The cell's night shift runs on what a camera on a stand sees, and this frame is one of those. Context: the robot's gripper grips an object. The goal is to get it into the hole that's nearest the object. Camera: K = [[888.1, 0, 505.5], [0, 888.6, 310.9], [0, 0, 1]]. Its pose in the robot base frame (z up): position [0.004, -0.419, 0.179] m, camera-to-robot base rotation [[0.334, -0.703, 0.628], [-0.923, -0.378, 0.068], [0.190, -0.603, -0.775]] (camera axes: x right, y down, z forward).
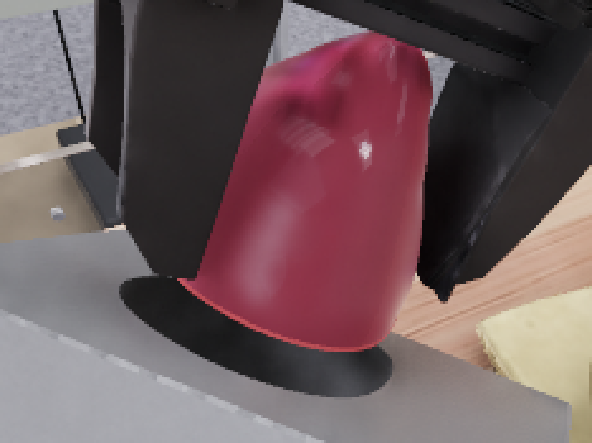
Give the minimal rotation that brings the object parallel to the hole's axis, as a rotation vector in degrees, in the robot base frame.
[-2, 8, 2]

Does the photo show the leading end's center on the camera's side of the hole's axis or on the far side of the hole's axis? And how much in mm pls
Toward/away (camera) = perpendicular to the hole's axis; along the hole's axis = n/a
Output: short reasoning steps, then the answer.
Leading end at (287, 285), hole at (268, 333)
Gap along the axis ≈ 5.8 mm
Pushed straight in, it lands at (275, 317)
Its miss has a component of 17.5 px away from the camera
Scale that way ≈ 1.71 px/mm
Offset = 17.5 / 1.71 = 10.2 mm
So: 10.2 mm to the far side

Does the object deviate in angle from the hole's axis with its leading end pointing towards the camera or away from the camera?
away

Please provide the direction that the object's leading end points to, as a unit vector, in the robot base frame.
[-0.55, 0.04, -0.84]
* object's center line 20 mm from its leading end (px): (325, 174)
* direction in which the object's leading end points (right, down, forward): [-0.38, 0.87, 0.31]
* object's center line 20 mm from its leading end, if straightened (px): (326, 171)
